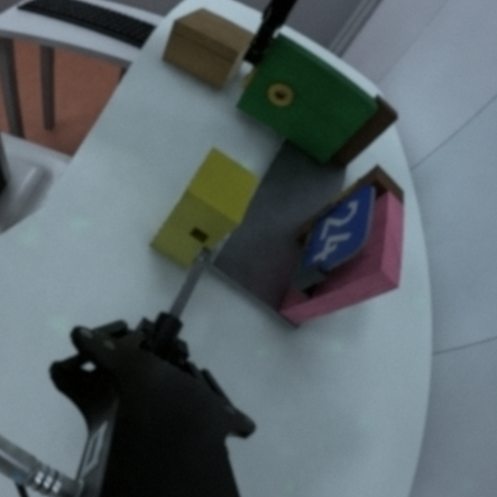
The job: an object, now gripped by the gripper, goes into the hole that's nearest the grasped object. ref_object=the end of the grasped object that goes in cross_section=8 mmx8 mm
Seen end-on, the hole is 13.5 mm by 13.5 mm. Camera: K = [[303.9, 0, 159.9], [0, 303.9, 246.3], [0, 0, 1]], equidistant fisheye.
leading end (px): (206, 248)
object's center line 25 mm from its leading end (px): (192, 277)
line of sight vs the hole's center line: 58 deg
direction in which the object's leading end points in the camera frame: [0.45, -0.75, 0.48]
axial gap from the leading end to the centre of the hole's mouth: 7 mm
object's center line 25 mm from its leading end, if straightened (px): (191, 277)
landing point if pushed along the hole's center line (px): (210, 240)
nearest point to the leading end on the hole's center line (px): (195, 243)
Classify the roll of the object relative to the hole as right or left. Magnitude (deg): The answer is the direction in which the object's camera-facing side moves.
Hard to tell from this view: somewhere between 13 deg left and 31 deg right. A closer look or another angle would help.
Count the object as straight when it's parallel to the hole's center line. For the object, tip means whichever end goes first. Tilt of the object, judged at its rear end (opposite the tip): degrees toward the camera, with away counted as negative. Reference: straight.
2°
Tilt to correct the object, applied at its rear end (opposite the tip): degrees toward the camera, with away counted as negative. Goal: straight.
-2°
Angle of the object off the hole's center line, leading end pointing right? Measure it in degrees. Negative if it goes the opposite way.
0
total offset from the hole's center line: 9 mm
